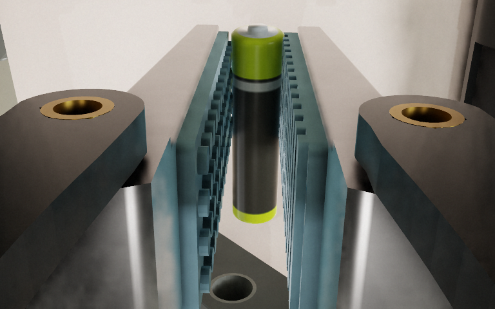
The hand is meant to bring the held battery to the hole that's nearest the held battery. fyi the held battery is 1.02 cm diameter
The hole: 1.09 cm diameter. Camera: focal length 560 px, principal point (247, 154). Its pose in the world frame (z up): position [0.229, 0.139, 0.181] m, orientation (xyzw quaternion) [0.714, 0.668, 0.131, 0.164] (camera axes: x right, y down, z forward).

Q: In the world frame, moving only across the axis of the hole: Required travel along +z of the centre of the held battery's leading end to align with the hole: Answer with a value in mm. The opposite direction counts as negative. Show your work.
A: Move right ≈ -5.6 mm, along [0.08, 1.00, -0.04]
Move farther from the camera ≈ 9.4 mm, along [0.00, -0.04, -1.00]
z: -5.6 × -0.04 + 9.4 × -1.0 = -9.2 mm
So: -9.2
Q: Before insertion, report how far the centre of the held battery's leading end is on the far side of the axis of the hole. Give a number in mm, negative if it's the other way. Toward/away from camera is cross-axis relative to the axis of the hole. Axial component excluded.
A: -9.4
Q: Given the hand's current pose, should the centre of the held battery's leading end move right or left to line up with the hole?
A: left
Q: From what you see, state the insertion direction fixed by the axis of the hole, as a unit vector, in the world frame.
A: [1.00, -0.08, 0.00]
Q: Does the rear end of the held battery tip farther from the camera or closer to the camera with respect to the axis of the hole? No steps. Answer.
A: closer
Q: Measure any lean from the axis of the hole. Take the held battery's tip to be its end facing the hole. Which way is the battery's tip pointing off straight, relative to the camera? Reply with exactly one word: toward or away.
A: away
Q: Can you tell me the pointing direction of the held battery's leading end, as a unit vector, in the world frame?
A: [0.99, -0.09, -0.11]
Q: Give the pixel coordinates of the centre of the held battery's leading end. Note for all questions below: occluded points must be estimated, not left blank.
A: (254, 212)
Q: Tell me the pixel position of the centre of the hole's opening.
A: (232, 287)
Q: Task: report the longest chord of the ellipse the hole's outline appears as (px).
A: 41
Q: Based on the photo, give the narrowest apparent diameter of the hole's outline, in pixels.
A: 25
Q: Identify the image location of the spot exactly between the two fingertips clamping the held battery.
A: (256, 87)
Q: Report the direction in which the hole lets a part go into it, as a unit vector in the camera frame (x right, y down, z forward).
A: [0.00, 0.91, 0.41]
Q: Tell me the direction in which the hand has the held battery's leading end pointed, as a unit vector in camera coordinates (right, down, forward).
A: [-0.01, 0.86, 0.51]
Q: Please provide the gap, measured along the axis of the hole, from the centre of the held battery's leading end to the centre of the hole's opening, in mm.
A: 28.7
